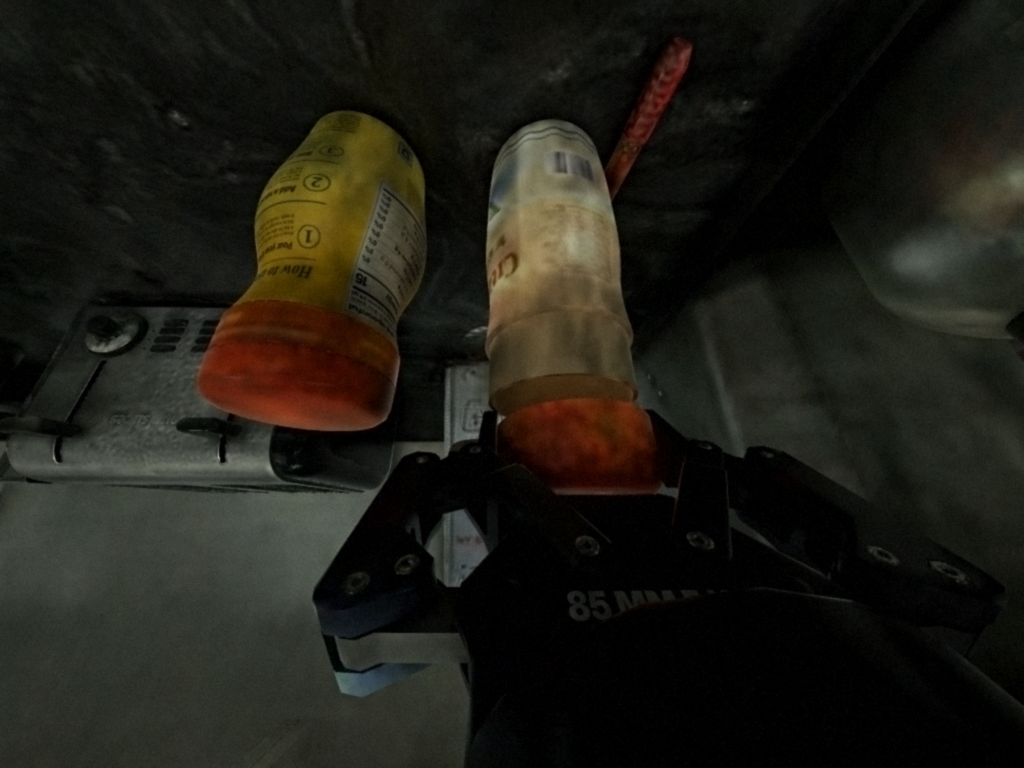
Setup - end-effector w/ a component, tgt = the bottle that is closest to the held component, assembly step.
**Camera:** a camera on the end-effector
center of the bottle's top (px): (560, 403)
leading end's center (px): (570, 430)
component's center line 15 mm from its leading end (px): (573, 459)
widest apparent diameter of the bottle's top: 149 px
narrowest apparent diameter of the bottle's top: 49 px
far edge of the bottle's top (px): (562, 423)
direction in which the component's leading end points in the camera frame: [-0.01, -0.88, 0.48]
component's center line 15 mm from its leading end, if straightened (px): (572, 460)
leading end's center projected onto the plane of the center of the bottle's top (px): (568, 412)
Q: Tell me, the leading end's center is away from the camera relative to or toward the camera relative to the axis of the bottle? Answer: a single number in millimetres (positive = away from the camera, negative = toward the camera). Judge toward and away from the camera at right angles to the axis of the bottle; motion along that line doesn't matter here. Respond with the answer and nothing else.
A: 14.0
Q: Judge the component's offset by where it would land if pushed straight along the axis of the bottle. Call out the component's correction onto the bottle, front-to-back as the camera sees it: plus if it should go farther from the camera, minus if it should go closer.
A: -14.0 mm
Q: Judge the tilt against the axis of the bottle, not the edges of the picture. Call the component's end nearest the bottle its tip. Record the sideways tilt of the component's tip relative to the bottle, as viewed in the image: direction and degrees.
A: Left, 2°
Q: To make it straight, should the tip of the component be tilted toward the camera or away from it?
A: The tip should be tilted 5° toward the camera.
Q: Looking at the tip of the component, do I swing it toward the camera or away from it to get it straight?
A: Toward
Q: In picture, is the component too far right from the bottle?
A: Yes
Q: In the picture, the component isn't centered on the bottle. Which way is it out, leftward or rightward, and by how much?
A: Rightward, 3.6 mm
